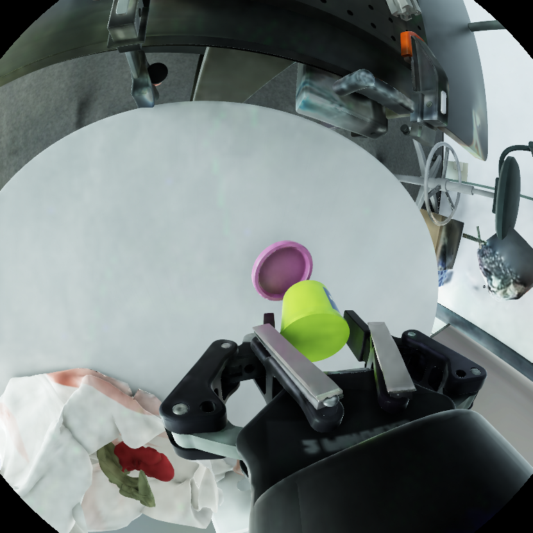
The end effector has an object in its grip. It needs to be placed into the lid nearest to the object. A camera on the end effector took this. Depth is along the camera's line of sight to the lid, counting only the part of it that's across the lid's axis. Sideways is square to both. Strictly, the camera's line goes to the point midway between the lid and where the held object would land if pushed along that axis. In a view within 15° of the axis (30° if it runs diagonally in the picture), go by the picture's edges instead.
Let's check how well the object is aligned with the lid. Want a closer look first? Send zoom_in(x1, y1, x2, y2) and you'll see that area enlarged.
zoom_in(240, 180, 410, 350)
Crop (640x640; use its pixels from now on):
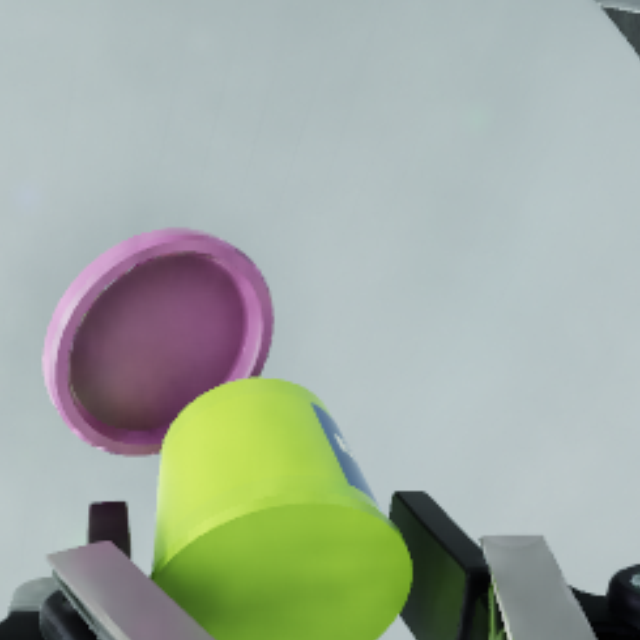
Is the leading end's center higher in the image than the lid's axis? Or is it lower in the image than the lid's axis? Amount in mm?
Lower, 3.5 mm
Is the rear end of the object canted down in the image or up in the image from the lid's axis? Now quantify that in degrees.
Down, 18 deg
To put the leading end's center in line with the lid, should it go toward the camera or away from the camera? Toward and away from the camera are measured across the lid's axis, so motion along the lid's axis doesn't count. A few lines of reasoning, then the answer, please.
Leading end at [248, 447], lid at [168, 351]
Gap along the axis ≈ 8.0 mm
Pushed straight in, it lands at [230, 430]
Its miss has a component of 99.0 px away from the camera
Scale that way ≈ 3.76 px/mm
Offset = 99.0 / 3.76 = 26.3 mm
Final answer: Toward
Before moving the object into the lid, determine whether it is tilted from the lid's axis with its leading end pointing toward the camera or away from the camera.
Away
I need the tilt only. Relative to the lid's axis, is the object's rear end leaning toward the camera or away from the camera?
Toward
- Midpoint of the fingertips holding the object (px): [255, 538]
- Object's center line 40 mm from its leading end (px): [282, 575]
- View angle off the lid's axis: 34 deg
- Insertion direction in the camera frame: [-0.35, -0.35, 0.87]
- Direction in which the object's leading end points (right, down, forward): [-0.01, -0.45, 0.89]
